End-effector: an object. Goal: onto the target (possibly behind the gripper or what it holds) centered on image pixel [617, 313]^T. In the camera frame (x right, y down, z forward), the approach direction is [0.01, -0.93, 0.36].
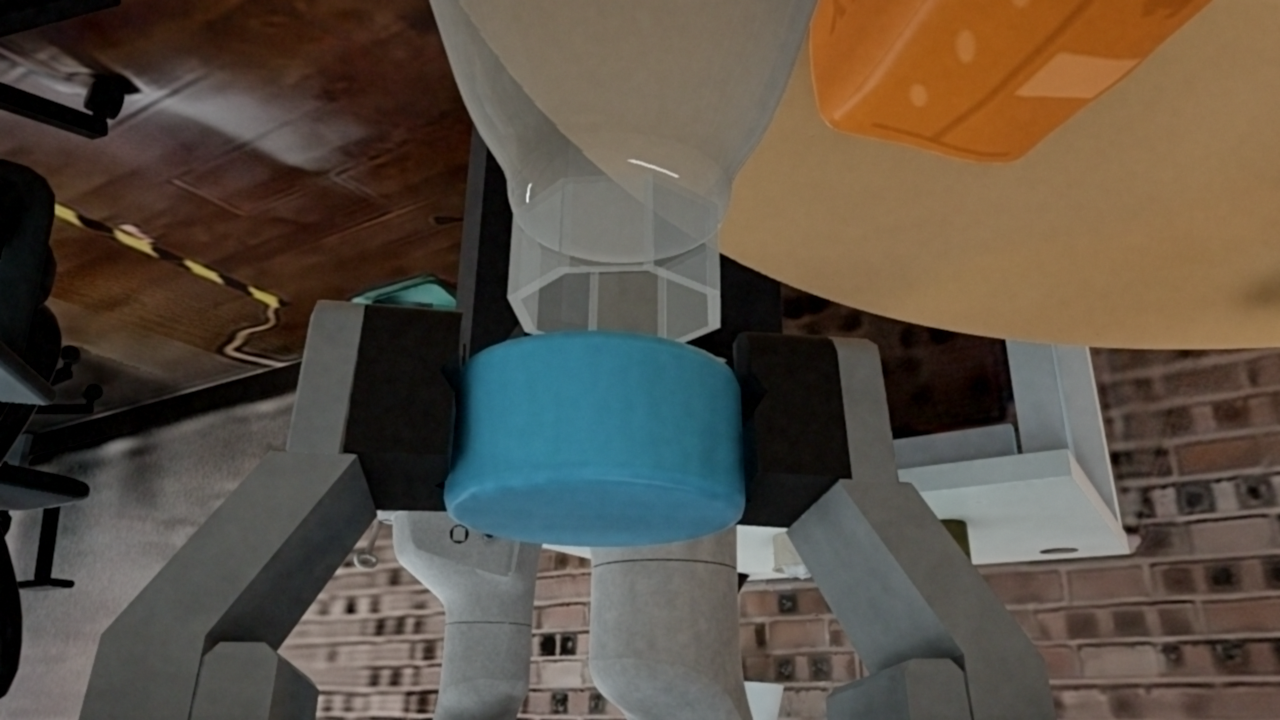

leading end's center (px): (598, 385)
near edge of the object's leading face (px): (598, 324)
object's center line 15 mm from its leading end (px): (595, 520)
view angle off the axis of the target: 66°
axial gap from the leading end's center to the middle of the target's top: 10 mm
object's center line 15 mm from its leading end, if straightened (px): (594, 521)
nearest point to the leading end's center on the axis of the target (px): (616, 392)
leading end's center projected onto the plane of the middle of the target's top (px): (601, 303)
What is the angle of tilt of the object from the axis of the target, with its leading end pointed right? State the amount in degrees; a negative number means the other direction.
0
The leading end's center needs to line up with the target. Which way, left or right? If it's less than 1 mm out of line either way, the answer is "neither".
right
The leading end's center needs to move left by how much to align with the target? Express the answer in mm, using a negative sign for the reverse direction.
-2
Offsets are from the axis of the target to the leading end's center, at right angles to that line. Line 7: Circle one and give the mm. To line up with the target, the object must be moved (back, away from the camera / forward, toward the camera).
Back, away from the camera, 2 mm
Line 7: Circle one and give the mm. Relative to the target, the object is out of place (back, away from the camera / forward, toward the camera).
Forward, toward the camera, 2 mm
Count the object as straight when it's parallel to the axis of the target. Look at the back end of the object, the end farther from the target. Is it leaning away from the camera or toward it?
Toward it
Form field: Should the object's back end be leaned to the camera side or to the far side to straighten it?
The back end should be leaned 2° to the far side.
